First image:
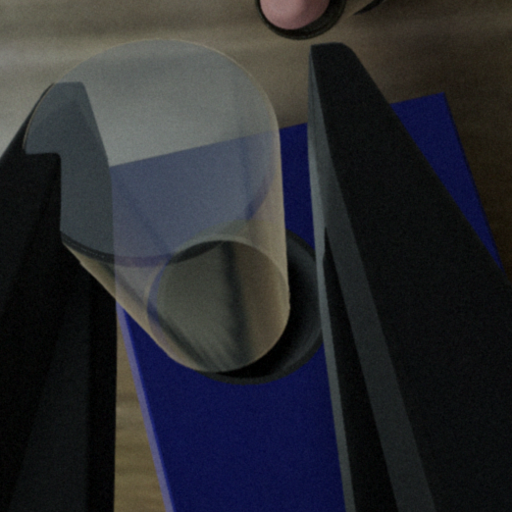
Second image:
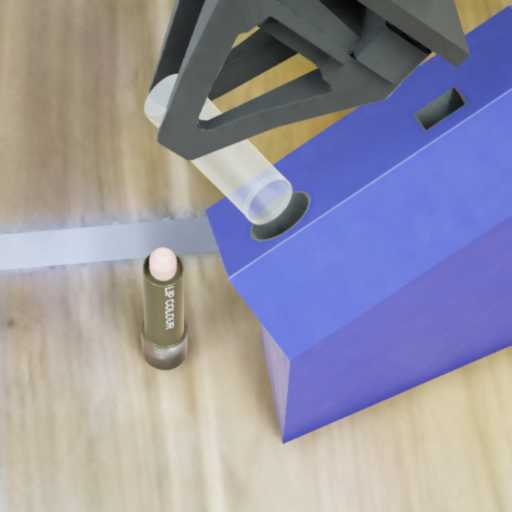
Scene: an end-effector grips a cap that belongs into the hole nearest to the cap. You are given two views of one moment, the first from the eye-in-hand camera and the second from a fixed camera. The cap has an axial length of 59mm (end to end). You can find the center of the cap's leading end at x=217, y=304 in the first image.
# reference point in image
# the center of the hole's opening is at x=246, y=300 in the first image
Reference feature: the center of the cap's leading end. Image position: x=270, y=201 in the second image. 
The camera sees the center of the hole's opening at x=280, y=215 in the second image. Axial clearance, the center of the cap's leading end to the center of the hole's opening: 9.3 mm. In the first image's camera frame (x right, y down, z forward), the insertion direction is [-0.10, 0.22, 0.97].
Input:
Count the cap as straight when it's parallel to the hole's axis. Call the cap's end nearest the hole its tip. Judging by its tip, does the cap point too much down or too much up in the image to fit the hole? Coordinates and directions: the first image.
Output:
down
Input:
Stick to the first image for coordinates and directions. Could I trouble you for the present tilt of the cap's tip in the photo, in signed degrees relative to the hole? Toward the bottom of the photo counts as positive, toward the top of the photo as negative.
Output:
+3°
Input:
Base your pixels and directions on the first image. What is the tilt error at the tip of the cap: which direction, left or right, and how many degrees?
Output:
Right, 10°
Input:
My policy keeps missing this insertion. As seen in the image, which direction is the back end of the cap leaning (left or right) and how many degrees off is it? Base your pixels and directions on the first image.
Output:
Left, 10 degrees
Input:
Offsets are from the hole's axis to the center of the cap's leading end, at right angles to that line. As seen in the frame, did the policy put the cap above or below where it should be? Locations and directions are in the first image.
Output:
Below
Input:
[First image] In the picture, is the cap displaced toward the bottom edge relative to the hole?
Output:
Yes
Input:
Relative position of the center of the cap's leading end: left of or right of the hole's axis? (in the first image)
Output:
left
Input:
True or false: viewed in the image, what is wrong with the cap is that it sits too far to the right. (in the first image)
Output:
False
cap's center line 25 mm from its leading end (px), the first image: x=200, y=258
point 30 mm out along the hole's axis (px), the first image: x=280, y=262
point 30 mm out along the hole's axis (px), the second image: x=233, y=152
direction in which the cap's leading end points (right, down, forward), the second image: [0.59, 0.58, 0.56]
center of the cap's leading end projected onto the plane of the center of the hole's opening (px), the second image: x=284, y=221
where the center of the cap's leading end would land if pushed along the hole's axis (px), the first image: x=211, y=313
